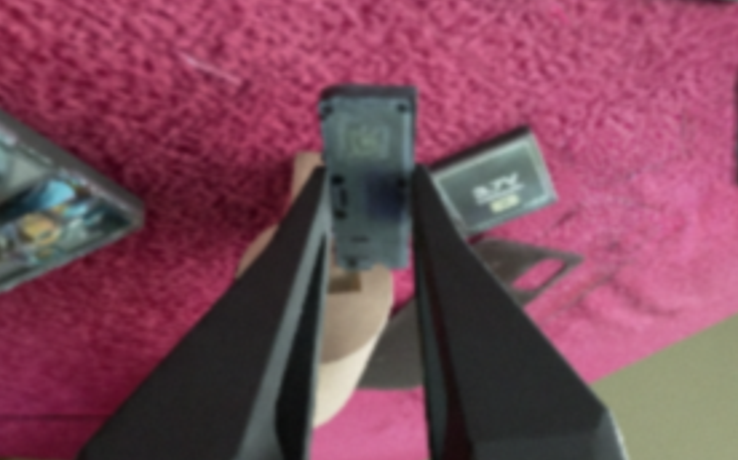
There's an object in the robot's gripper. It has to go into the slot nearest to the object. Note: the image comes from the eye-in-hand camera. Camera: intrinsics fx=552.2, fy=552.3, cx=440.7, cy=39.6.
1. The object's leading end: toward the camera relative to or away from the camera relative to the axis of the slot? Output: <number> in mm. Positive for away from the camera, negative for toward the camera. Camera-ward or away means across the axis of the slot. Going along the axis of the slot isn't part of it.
6.1
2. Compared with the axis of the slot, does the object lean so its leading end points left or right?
Right
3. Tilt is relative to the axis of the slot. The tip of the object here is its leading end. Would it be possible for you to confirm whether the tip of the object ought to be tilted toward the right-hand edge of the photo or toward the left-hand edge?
It ought to be tilted toward the left-hand edge.
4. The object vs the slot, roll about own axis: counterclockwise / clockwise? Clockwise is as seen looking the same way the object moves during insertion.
Clockwise
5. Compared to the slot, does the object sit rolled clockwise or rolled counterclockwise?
Clockwise
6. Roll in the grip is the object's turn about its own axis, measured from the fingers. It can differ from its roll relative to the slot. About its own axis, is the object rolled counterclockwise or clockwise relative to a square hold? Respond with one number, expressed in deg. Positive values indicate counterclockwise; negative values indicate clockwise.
-5
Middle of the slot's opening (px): x=316, y=281
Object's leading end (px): x=373, y=264
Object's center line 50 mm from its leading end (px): x=367, y=142
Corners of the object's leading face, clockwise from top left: x=342, y=256, x=405, y=258, x=404, y=273, x=340, y=271
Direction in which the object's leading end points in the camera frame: [-0.05, 0.82, 0.58]
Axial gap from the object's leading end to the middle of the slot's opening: 7.4 mm
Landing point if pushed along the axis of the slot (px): x=367, y=278
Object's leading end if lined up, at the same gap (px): x=320, y=268
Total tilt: 14°
